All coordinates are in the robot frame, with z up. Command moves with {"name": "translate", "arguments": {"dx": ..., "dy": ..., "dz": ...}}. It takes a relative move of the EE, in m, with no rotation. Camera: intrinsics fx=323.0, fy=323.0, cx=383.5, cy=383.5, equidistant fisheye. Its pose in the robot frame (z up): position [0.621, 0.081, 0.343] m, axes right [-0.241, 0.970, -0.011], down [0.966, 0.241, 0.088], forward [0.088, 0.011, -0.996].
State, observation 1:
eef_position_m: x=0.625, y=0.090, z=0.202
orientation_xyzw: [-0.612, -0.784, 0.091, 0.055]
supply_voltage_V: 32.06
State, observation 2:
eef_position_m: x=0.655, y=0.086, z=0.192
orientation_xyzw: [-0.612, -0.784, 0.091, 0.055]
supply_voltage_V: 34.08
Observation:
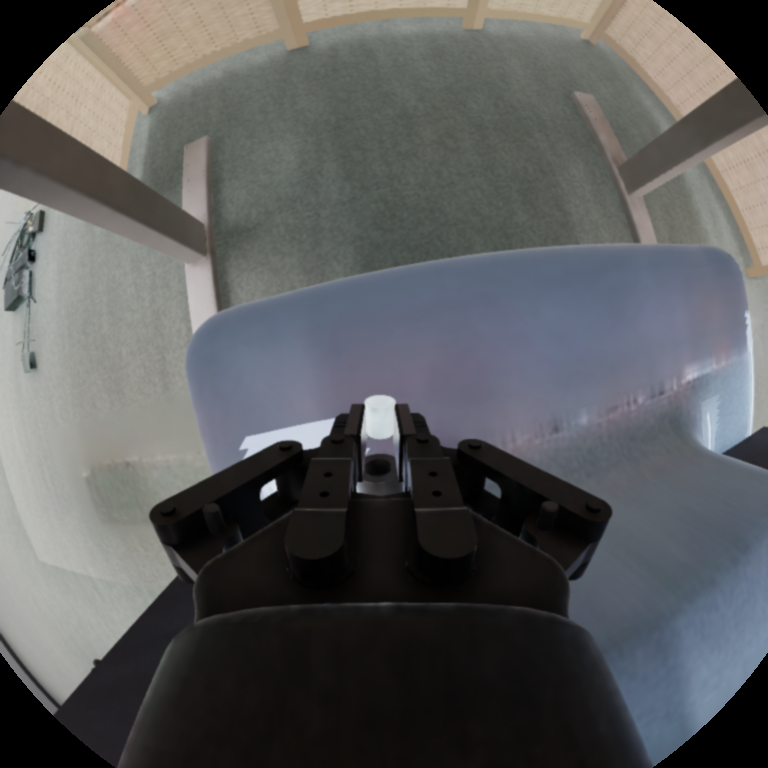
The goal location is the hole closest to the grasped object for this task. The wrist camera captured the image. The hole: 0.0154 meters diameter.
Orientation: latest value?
[-0.612, -0.784, 0.091, 0.055]
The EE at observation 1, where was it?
x=0.625, y=0.090, z=0.202
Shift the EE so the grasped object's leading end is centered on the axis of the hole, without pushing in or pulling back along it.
{"name": "translate", "arguments": {"dx": 0.000, "dy": -0.003, "dz": -0.003}}
